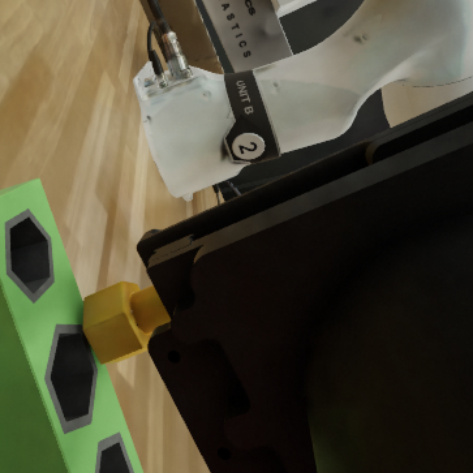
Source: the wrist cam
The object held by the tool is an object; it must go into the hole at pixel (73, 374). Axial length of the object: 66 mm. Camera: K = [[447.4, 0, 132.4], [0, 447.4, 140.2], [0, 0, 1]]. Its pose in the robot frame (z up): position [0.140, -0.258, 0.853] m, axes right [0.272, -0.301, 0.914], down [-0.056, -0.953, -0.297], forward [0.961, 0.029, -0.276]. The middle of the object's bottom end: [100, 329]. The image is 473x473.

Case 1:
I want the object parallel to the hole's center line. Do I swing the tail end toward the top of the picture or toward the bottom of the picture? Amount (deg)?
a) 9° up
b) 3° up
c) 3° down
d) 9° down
d
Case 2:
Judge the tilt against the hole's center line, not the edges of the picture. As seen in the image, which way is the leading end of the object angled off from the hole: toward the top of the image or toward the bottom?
bottom
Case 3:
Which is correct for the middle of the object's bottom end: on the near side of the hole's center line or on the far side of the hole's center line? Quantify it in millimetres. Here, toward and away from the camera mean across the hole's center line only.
far side, 17.4 mm
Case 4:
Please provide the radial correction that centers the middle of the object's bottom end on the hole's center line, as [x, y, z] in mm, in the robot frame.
[-21.1, -5.2, 0.0]
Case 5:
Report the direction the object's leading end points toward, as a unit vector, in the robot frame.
[-0.04, -0.16, -0.99]
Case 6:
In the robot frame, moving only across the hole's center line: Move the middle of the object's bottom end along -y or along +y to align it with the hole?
-y
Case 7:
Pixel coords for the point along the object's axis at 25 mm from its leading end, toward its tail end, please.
[155, 307]
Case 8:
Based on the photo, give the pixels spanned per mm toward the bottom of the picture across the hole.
3.2
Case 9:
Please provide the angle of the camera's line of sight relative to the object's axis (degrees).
64°
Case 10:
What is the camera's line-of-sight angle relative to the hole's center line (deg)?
61°
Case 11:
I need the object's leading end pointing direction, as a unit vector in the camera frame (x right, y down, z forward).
[-0.86, 0.45, 0.23]
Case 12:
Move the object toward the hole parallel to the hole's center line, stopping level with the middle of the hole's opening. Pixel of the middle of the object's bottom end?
[91, 331]
